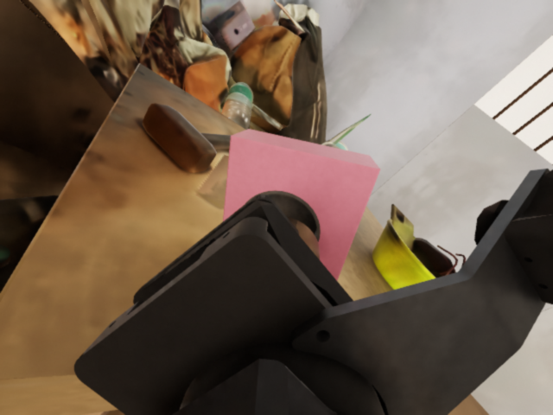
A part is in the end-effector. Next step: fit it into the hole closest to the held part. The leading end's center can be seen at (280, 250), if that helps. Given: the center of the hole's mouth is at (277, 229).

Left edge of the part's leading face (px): (244, 238)
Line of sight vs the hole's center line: 31.4°
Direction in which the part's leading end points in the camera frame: [0.17, -0.40, 0.90]
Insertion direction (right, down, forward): [0.19, -0.41, 0.89]
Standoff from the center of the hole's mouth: 11 mm
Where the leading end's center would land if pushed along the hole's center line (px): (283, 242)

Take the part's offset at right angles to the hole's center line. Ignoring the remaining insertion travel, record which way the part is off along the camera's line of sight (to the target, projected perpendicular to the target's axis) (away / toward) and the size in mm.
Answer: Away, 9 mm

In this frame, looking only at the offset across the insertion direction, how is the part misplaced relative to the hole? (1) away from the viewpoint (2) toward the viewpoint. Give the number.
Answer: 1
